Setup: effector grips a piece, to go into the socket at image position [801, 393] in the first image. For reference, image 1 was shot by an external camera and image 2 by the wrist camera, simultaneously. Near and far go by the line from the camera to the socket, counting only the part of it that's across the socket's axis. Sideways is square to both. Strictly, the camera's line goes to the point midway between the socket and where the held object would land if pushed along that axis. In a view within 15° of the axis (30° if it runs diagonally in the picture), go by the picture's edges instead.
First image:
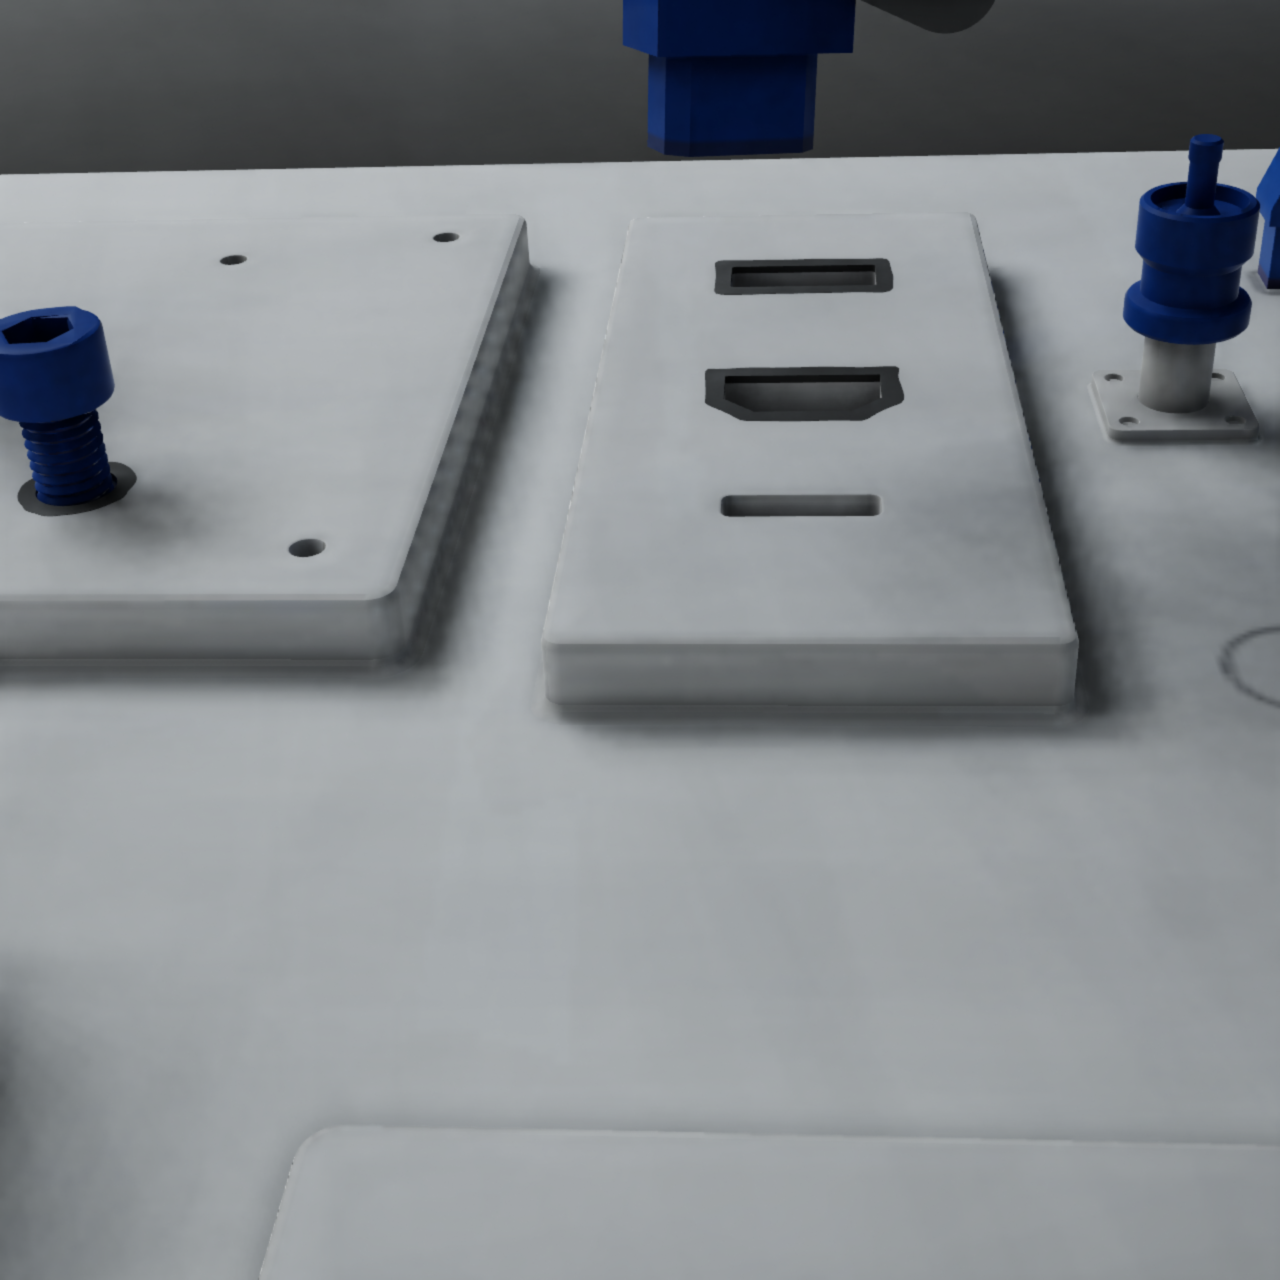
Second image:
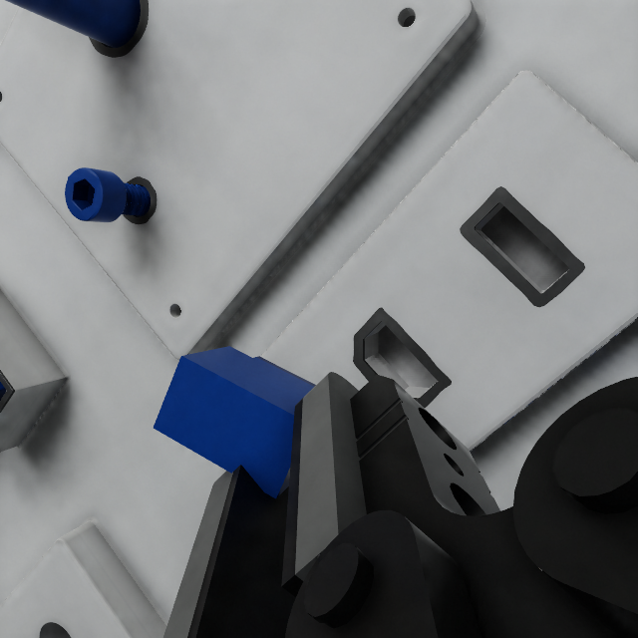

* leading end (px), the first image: (733, 149)
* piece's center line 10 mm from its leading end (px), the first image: (736, 49)
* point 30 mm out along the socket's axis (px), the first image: (802, 139)
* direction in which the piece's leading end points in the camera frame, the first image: [-0.01, 0.92, 0.40]
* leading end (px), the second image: (288, 394)
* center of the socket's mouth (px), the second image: (393, 364)
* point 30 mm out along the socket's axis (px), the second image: (344, 396)
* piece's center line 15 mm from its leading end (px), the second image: (257, 410)
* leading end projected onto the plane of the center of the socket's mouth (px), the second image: (350, 362)
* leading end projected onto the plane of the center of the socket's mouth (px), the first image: (737, 421)
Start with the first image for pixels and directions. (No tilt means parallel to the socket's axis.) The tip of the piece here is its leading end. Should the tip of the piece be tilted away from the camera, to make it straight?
Yes
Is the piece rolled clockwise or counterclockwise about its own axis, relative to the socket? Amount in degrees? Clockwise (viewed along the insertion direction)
counterclockwise, 22°
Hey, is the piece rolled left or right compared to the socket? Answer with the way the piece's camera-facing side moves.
right
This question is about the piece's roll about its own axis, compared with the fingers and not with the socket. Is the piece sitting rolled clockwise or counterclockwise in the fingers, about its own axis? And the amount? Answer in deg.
counterclockwise, 22°
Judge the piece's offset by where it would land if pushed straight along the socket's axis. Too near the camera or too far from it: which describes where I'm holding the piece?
Too near the camera.
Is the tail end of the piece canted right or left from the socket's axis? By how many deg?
right, 3°
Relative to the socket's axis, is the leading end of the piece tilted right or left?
left
